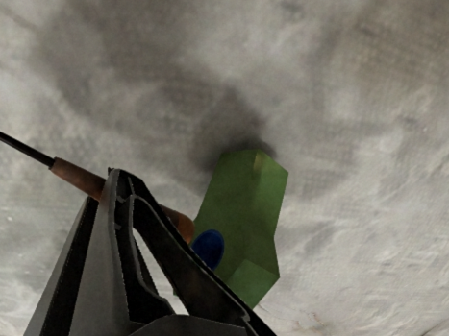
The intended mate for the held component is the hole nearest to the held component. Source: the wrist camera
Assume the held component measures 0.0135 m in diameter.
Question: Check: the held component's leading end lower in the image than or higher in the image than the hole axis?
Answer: Higher
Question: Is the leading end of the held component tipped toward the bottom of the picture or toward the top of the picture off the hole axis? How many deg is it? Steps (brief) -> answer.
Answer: Leading end at (185, 235)
50 mm back along its center line: (82, 179)
If it were straight, that would be at (78, 181)
The difference has a component of 3.2 px toward the top of the picture
At about 3.01 px/mm, that's 3.2 / 3.01 = 1.1 mm
Its back end leans asin(1.1 / 50) = 1° that way, so its leading end points toward the bottom of the picture
Final answer: 1 deg down
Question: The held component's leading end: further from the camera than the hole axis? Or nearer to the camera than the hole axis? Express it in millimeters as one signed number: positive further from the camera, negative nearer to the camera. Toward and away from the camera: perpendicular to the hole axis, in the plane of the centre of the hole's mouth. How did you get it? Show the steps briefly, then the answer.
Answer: Leading end at (185, 235), hole at (205, 253)
Gap along the axis ≈ 9.9 mm
Pushed straight in, it lands at (203, 243)
Its miss has a component of 5.8 px further from the camera
Scale that way ≈ 1.56 px/mm
Offset = 5.8 / 1.56 = 3.7 mm
Final answer: +3.7
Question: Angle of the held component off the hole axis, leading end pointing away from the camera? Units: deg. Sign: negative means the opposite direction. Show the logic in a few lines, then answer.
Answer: If it were straight, the held component would be seen about 54° from end-on
It's seen about 51° from end-on
Its back end leans 54 - 51 = 3° nearer to the camera, so its leading end points further from the camera
Final answer: +3
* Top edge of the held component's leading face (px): (192, 221)
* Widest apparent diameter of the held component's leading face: 30 px
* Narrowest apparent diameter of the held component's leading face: 19 px
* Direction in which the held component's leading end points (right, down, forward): [0.69, 0.35, 0.63]
